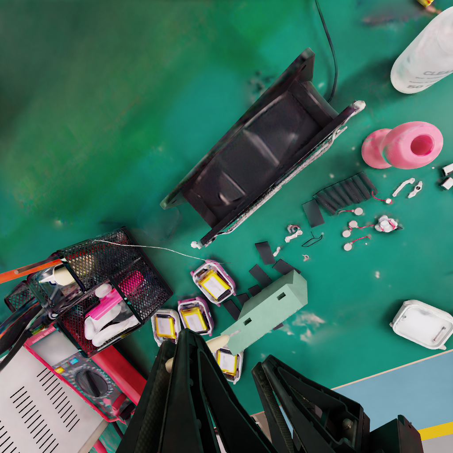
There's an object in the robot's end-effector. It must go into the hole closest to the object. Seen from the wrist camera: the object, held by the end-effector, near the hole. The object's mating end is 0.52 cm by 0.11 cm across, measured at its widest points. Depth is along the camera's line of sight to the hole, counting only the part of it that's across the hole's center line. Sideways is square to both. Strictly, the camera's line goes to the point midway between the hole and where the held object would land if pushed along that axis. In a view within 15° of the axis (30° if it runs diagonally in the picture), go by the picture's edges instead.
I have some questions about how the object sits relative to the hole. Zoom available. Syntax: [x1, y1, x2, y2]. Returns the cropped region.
[190, 290, 290, 390]
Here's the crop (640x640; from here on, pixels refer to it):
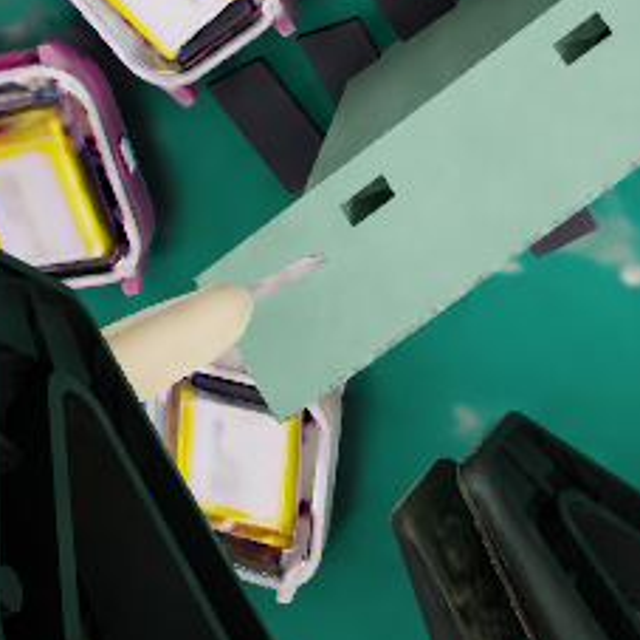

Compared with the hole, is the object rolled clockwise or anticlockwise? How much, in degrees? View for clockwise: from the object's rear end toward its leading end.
16° clockwise

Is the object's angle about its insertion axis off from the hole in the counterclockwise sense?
No.

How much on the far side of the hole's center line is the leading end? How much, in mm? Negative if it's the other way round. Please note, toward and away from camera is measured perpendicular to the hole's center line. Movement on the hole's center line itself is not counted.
+4.1

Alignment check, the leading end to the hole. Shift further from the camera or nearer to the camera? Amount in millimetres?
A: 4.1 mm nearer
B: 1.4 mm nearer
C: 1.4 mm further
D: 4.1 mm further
A

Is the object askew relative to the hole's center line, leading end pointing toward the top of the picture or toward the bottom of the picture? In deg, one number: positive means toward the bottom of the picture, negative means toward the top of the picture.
-1

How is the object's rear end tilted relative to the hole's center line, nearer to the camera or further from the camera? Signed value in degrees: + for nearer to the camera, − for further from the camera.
+1

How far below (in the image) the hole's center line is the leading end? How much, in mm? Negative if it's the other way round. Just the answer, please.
+3.9
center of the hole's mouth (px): (367, 201)
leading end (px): (318, 258)
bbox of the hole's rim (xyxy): [338, 173, 396, 228]
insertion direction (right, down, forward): [0.38, 0.20, 0.90]
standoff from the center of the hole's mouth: 12.9 mm
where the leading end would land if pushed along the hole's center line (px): (351, 243)
